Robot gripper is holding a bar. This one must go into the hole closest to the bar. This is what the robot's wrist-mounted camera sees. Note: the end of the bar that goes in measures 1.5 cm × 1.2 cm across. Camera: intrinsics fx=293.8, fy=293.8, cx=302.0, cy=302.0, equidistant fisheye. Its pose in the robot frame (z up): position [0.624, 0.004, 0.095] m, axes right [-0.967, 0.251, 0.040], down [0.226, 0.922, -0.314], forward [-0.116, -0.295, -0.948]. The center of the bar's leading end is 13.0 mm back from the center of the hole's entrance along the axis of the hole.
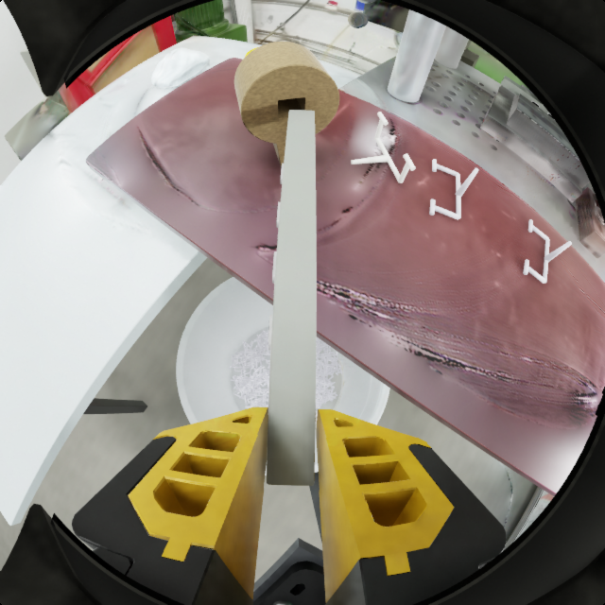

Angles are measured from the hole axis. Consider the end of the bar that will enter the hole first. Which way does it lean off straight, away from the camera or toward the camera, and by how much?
Away from the camera, 9°
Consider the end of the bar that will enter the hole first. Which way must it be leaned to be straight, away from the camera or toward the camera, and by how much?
Toward the camera, 9°
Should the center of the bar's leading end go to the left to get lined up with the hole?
Yes
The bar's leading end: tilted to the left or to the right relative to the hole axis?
Right
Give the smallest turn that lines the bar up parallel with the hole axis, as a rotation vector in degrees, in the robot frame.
[-3, 0, 16]
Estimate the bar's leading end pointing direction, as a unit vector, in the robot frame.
[-0.27, -0.96, -0.06]
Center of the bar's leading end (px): (301, 117)
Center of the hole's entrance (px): (291, 107)
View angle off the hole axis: 36°
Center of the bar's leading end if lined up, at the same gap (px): (296, 118)
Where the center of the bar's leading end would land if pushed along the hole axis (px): (296, 106)
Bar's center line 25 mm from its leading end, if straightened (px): (312, 142)
